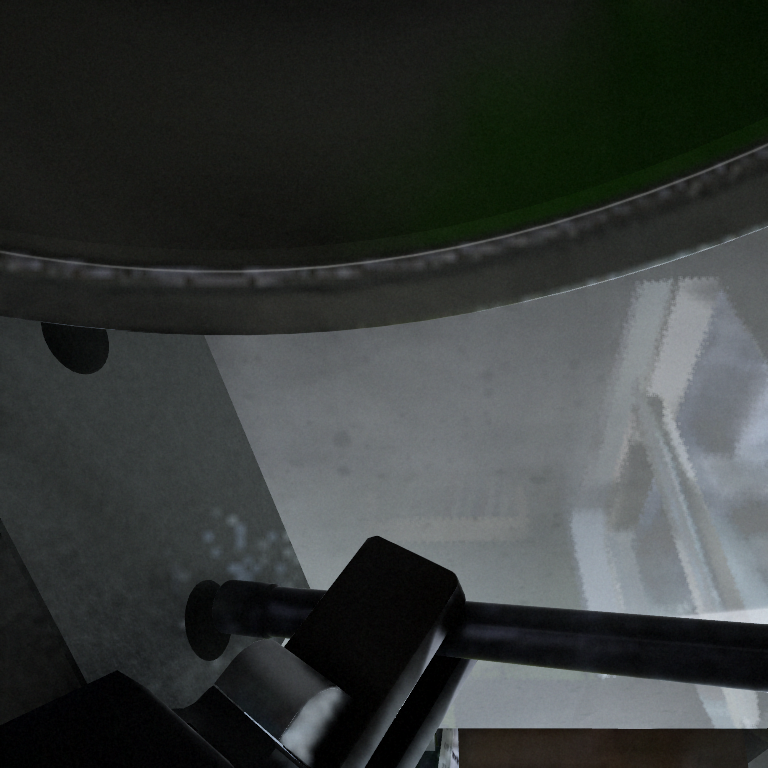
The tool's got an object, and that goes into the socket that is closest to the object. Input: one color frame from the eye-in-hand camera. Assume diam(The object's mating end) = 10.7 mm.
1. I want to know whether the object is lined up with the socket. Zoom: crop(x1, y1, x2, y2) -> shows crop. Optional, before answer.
crop(150, 510, 320, 680)
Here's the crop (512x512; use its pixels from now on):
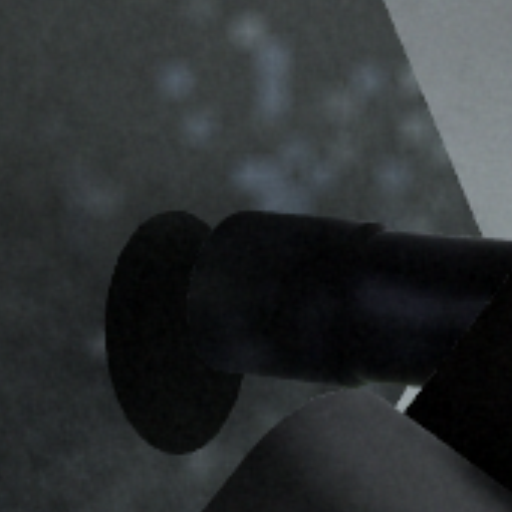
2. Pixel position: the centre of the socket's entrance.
(179, 329)
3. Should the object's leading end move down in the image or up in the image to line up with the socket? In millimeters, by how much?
2.0 mm down
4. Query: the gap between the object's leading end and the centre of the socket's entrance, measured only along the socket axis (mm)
2.9
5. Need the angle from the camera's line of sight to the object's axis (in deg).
55
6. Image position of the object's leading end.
(231, 288)
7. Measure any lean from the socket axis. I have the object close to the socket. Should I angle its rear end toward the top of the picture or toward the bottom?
Top
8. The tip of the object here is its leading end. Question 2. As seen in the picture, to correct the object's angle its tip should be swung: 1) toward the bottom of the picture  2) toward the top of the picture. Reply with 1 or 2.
1
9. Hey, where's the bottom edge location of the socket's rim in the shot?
(190, 453)
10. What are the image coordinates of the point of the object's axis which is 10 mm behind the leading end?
(353, 301)
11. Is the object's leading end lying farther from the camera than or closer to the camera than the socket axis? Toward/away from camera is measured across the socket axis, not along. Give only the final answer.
farther
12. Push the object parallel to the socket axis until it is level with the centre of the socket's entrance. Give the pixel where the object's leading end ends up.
(197, 295)
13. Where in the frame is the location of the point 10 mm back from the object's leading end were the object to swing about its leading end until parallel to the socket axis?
(354, 266)
